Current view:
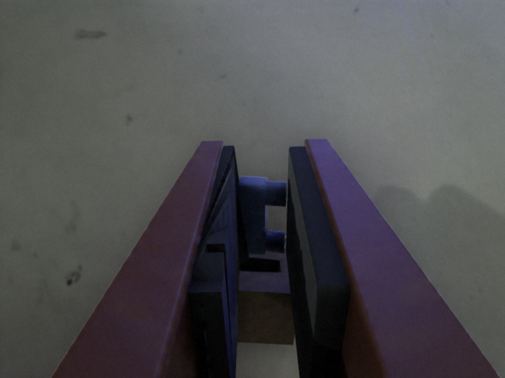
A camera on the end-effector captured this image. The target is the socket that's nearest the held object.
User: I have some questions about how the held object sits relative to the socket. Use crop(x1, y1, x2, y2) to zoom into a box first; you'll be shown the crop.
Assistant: crop(120, 118, 380, 378)
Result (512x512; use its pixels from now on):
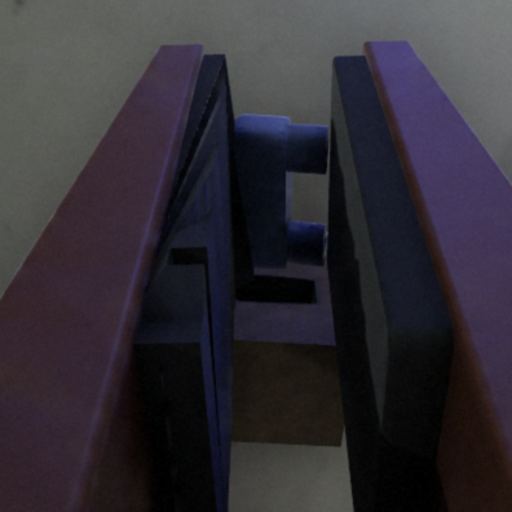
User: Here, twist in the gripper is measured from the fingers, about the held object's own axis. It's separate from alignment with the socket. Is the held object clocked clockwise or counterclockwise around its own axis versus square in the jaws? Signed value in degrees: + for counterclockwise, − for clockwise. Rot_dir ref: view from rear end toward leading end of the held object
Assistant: -8.3
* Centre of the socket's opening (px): (275, 289)
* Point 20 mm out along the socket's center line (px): (290, 146)
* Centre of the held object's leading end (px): (281, 261)
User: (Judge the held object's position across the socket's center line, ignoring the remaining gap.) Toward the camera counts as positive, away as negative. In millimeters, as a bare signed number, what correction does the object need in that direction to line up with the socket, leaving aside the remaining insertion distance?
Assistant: -7.6
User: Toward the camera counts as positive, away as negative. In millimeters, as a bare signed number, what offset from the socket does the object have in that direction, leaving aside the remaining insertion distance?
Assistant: 7.6
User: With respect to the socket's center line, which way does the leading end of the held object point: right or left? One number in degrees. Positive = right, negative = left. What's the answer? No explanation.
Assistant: 5.5
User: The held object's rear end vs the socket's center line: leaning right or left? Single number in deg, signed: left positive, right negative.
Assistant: 5.5
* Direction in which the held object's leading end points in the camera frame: [0.03, 0.84, 0.54]
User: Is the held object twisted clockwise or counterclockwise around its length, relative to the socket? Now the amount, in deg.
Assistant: Clockwise, 9.7°
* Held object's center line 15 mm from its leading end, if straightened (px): (294, 138)
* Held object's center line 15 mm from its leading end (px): (279, 151)
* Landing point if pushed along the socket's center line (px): (274, 326)
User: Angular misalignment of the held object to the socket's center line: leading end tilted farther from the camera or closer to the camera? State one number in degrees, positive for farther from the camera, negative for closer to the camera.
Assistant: 11.8
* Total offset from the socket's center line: 7.6 mm
